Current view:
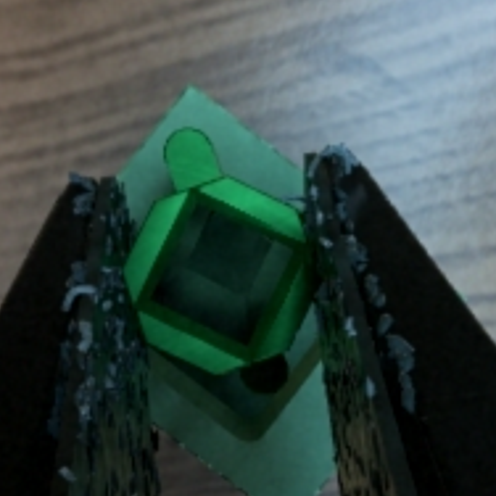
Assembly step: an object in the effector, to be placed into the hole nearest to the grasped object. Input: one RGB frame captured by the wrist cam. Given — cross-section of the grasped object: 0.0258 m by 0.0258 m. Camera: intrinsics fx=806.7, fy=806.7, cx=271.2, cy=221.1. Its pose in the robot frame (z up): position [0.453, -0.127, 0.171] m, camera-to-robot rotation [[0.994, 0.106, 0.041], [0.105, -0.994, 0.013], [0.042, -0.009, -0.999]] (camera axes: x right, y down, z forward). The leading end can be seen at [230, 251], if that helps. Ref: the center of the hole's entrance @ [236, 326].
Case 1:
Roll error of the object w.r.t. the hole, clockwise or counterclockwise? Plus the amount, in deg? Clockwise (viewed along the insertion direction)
counterclockwise, 12°
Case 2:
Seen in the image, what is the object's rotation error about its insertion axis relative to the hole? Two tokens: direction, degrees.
anticlockwise 12
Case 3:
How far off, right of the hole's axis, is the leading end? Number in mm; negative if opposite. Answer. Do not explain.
-1.0
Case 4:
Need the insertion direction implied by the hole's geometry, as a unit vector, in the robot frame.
[0.00, 0.00, -1.00]
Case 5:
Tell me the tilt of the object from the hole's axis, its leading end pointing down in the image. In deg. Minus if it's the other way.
-1
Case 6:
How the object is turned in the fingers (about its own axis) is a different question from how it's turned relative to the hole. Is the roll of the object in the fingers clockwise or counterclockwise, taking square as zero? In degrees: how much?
clockwise, 32°
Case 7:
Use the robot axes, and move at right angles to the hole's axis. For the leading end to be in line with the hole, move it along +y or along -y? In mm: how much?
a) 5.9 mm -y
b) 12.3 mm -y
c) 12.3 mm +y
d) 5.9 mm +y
b
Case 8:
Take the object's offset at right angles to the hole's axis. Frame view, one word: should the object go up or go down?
down
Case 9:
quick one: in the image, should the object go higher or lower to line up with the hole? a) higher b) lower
b
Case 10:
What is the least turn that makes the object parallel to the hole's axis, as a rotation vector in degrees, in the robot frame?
[-1, 0, 0]
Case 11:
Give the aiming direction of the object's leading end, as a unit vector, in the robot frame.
[0.01, 0.02, -1.00]
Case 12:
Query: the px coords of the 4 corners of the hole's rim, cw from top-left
[221, 202], [360, 309], [252, 450], [111, 342]
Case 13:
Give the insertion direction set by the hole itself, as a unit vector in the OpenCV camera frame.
[-0.04, 0.01, 1.00]
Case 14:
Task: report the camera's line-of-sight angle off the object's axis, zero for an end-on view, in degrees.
3°
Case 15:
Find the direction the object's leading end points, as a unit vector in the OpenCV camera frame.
[-0.03, -0.01, 1.00]
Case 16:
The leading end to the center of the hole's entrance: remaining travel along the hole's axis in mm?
Unclear when looking along the axis: roughly 5 to 19 mm. A look from the side would help.
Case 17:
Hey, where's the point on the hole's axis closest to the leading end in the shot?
[236, 332]
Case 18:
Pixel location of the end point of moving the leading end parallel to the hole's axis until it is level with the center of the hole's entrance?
[230, 249]
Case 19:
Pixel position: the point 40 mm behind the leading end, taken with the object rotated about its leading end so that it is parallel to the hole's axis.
[227, 262]
